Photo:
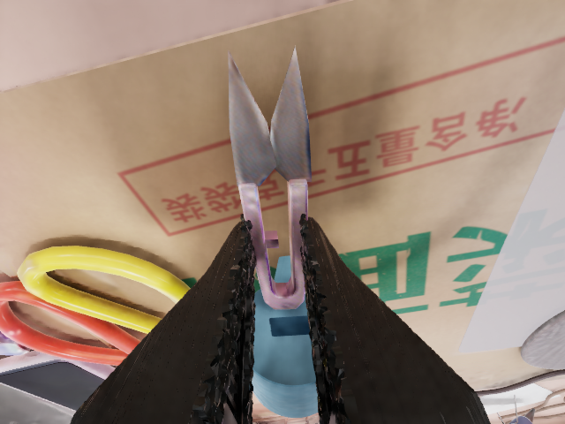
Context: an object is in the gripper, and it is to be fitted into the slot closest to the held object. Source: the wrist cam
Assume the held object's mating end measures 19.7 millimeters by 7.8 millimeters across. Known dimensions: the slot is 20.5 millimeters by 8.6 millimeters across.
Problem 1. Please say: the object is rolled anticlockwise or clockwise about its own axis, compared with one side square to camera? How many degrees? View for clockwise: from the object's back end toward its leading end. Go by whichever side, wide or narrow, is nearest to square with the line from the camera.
Clockwise, 5°

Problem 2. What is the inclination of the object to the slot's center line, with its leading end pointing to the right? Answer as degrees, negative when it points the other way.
1

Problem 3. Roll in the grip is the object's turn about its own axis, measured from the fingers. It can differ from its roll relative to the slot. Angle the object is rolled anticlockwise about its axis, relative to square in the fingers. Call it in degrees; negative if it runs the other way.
-2

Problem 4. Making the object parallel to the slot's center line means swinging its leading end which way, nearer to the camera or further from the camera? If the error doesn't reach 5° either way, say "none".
none

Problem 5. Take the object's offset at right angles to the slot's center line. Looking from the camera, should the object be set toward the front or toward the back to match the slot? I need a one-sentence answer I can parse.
It should be set toward the front.

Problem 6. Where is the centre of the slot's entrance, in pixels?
(293,325)

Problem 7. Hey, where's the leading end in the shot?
(284,302)

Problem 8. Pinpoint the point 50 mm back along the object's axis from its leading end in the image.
(276,223)

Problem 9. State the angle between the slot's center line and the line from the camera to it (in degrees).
27°

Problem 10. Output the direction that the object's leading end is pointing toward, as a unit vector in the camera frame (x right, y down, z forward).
[0.06, 0.73, 0.68]

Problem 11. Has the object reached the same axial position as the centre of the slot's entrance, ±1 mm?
Yes

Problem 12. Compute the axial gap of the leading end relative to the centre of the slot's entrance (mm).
0.4 mm

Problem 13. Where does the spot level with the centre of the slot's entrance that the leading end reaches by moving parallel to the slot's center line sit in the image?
(284,302)
